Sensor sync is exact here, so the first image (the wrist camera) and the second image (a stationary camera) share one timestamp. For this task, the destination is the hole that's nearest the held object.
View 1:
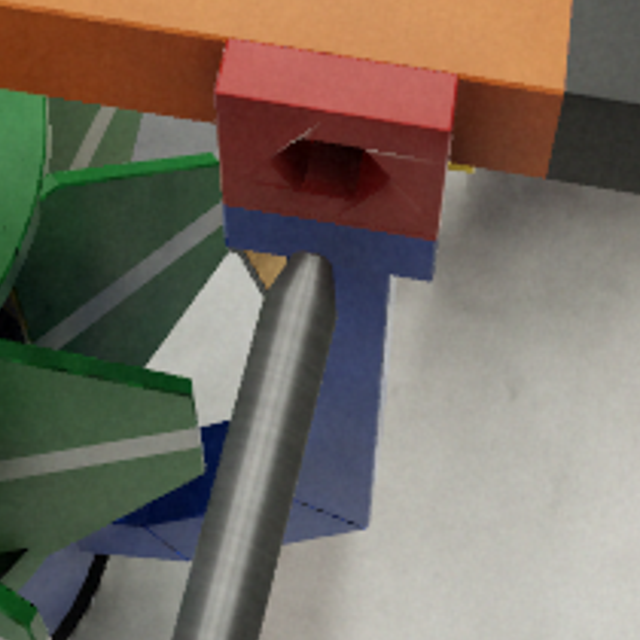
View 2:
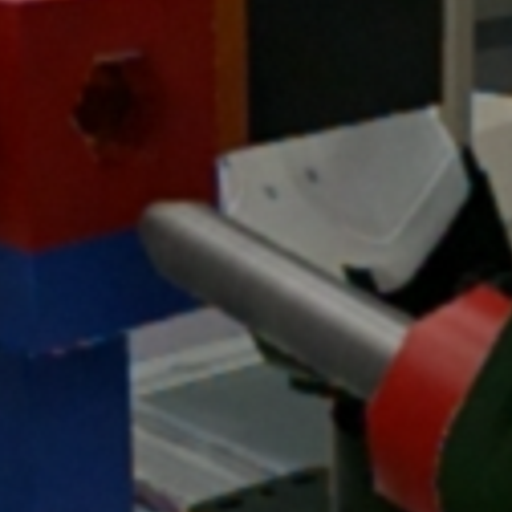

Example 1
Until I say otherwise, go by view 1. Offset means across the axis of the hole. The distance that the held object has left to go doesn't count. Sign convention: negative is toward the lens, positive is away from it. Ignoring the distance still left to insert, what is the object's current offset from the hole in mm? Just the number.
7.8
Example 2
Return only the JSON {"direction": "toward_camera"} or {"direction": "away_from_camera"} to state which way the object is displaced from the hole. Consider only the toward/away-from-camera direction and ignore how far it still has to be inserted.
{"direction": "away_from_camera"}
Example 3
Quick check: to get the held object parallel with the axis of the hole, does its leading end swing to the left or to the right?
Left
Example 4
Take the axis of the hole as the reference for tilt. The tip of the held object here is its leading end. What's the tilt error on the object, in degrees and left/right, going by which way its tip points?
3.9° right
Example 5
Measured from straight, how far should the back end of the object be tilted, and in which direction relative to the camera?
8.7°, toward the camera
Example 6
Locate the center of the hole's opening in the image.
x=329, y=169
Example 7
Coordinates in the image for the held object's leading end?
x=313, y=257
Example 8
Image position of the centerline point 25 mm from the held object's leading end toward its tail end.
x=224, y=603
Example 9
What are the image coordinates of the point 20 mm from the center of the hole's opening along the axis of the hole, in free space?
x=280, y=432
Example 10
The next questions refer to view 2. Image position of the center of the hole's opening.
x=125, y=109
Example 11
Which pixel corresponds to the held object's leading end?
x=154, y=222
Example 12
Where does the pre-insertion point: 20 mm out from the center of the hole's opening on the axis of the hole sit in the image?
x=316, y=153
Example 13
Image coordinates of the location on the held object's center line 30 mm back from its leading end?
x=431, y=384
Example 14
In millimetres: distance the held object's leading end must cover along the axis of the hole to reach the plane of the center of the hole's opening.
3.7 mm
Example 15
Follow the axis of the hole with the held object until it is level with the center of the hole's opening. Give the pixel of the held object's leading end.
x=122, y=213
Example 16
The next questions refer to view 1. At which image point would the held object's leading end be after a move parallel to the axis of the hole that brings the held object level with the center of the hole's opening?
x=321, y=214
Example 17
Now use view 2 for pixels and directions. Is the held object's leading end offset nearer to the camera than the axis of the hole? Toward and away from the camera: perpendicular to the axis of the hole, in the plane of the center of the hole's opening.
No
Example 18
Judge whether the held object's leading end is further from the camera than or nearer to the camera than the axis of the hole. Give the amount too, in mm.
Further, 2.3 mm
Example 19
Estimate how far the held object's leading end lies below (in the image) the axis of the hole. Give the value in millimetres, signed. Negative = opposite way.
7.4
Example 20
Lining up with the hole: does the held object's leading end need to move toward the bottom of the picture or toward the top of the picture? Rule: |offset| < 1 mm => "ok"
Up
